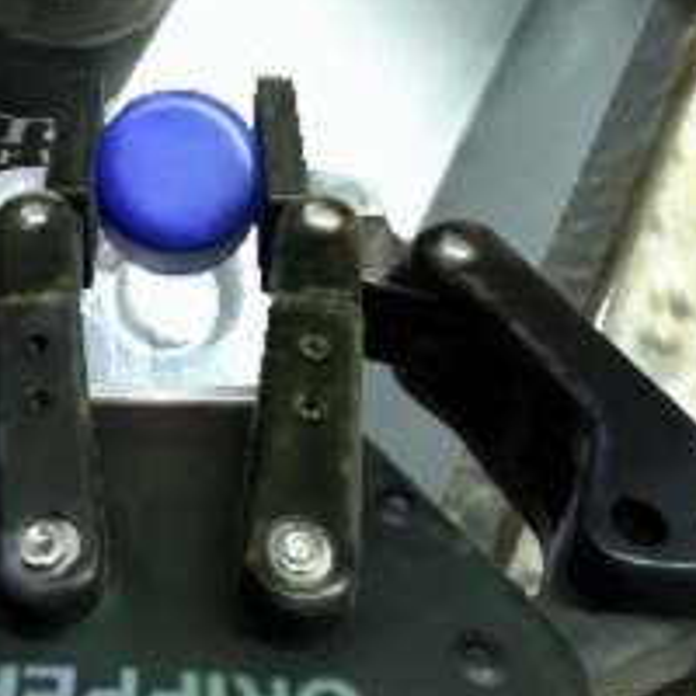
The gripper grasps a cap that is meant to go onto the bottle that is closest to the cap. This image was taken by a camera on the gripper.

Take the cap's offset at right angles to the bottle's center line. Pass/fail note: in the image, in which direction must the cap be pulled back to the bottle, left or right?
Right

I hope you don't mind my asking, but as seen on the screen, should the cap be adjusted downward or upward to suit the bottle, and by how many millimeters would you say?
Downward, 15.4 mm

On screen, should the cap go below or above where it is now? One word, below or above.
below

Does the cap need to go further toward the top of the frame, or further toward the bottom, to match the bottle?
Further toward the bottom

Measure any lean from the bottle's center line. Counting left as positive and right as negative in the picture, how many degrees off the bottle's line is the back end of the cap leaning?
14.2°

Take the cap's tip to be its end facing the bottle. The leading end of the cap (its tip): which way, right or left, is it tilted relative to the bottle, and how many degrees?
Right, 14.2°
